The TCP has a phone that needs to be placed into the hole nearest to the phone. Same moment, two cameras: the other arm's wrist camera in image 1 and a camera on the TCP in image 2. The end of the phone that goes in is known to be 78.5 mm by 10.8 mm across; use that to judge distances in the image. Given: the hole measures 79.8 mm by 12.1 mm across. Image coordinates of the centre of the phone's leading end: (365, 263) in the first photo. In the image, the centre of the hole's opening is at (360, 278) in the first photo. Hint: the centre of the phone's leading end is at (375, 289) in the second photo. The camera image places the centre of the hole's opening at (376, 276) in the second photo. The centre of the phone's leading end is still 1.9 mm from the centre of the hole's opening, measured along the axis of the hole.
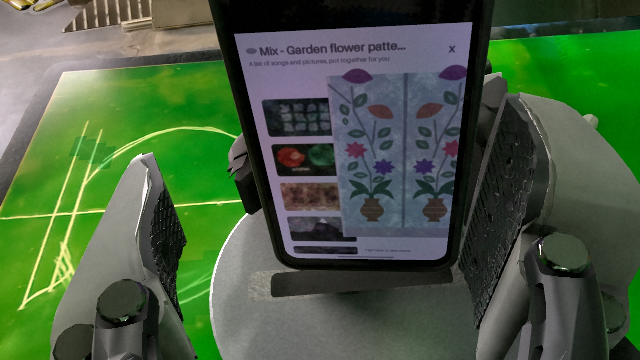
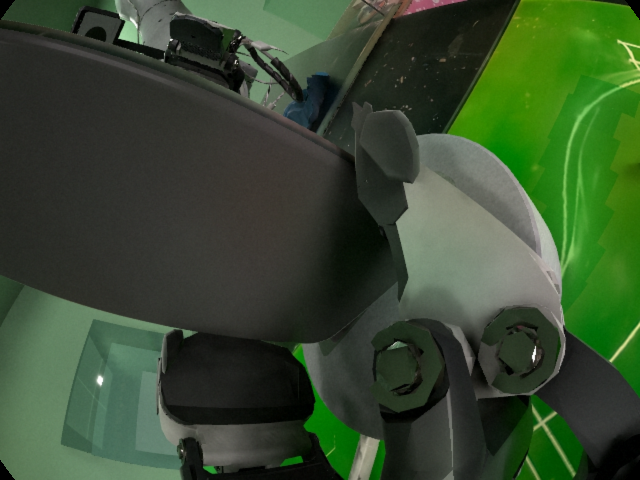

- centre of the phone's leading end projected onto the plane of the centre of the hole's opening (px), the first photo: (365, 265)
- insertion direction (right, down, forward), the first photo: [0.05, 0.66, 0.75]
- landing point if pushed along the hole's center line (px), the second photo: (379, 290)
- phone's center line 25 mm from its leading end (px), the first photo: (362, 226)
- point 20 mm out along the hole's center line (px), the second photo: (338, 265)
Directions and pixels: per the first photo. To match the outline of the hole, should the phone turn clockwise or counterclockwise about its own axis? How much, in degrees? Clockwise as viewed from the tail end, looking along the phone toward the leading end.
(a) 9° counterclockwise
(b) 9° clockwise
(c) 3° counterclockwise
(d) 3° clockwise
a
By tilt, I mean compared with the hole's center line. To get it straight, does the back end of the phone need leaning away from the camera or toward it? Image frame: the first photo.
Toward the camera
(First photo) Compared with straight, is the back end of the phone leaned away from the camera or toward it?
Away from the camera
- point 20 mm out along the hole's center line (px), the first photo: (361, 252)
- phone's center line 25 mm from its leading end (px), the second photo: (328, 278)
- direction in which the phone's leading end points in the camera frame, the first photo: [0.10, 0.72, 0.68]
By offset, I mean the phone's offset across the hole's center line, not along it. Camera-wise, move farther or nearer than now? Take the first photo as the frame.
Nearer
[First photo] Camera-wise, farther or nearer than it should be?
Farther
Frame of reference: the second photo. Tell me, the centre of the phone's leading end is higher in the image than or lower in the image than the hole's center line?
lower
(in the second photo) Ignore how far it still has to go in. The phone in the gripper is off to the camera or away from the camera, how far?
To the camera, 3.7 mm.
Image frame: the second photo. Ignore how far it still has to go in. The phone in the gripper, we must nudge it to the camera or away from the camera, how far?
Away from the camera, 3.7 mm.
